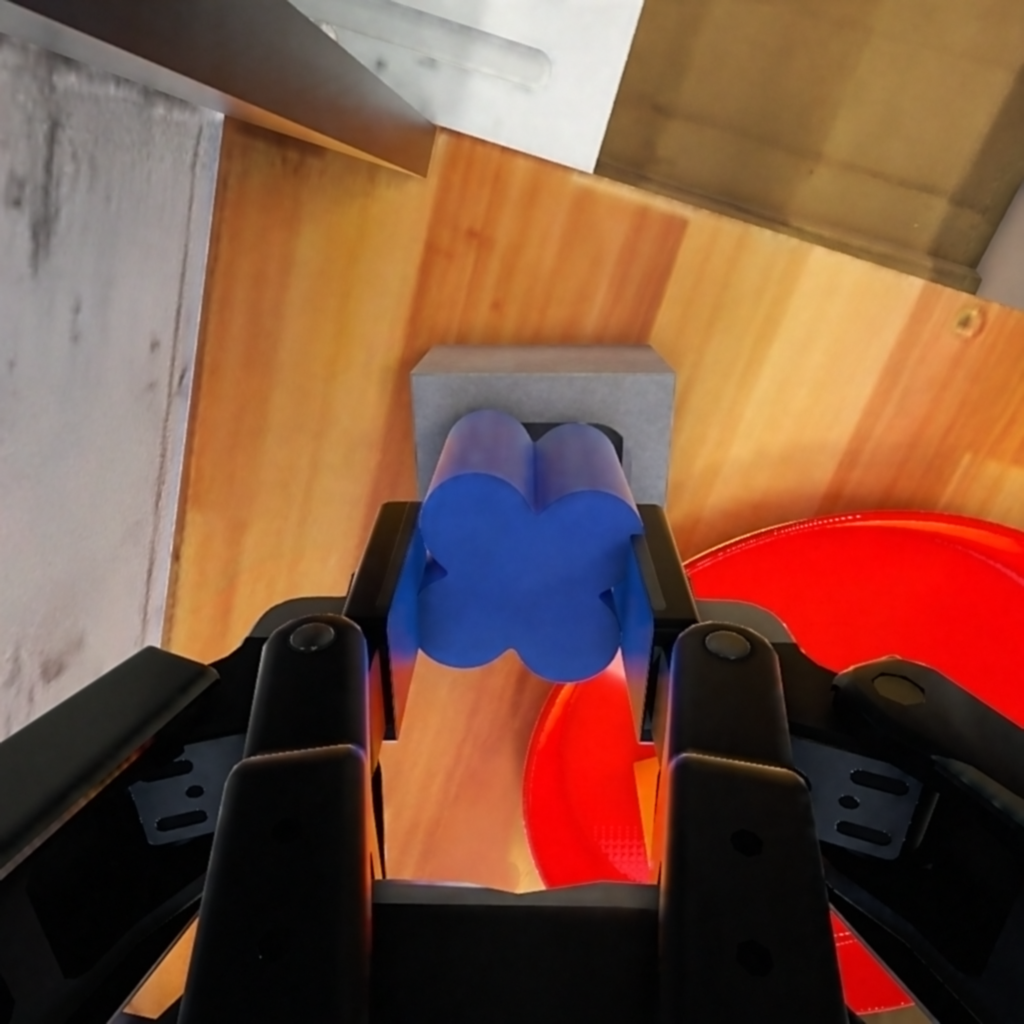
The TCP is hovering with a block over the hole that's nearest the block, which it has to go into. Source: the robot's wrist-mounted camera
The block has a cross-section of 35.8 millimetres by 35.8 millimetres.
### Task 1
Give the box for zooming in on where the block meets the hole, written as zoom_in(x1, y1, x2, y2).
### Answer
zoom_in(290, 280, 690, 680)
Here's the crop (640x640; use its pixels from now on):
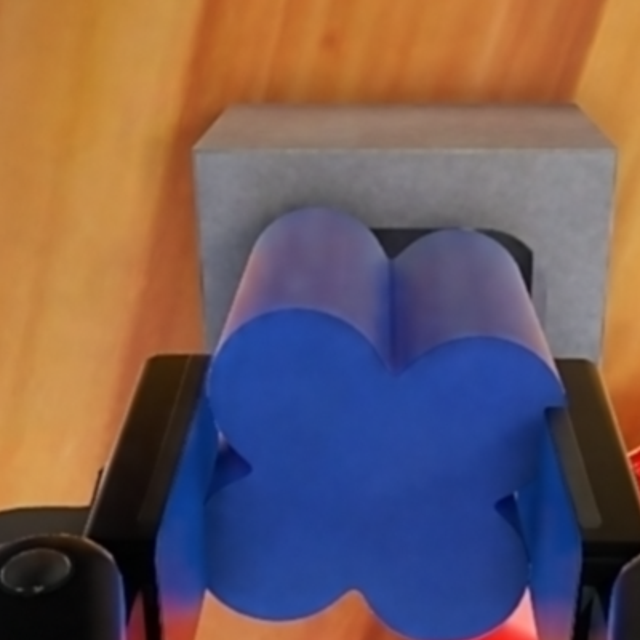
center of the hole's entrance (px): (409, 357)
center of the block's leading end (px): (375, 348)
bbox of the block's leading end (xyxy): [226, 196, 536, 485]
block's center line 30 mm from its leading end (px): (374, 448)
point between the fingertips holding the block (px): (370, 427)
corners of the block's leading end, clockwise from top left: (257, 196), (536, 239), (481, 485), (226, 448)
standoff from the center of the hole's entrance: 4.6 mm
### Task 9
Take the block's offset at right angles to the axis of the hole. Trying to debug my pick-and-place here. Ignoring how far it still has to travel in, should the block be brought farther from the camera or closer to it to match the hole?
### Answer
Farther
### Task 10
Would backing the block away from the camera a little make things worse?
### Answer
No
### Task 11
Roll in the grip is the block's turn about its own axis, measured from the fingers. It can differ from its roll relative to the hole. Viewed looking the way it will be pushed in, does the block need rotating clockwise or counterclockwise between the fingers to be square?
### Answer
counterclockwise
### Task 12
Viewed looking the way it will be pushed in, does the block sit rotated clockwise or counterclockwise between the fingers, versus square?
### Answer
clockwise
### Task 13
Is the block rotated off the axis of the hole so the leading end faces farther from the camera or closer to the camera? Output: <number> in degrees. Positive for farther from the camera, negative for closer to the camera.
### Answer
-1
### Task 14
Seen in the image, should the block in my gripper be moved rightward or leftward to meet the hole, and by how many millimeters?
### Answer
Rightward, 4.7 mm
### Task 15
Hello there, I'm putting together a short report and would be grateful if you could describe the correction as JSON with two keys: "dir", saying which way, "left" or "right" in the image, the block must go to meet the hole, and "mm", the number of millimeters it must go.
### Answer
{"dir": "right", "mm": 4.7}
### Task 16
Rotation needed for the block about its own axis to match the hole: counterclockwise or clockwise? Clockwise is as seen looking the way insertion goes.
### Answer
counterclockwise
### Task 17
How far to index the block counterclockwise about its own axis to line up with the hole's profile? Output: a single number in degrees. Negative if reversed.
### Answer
9
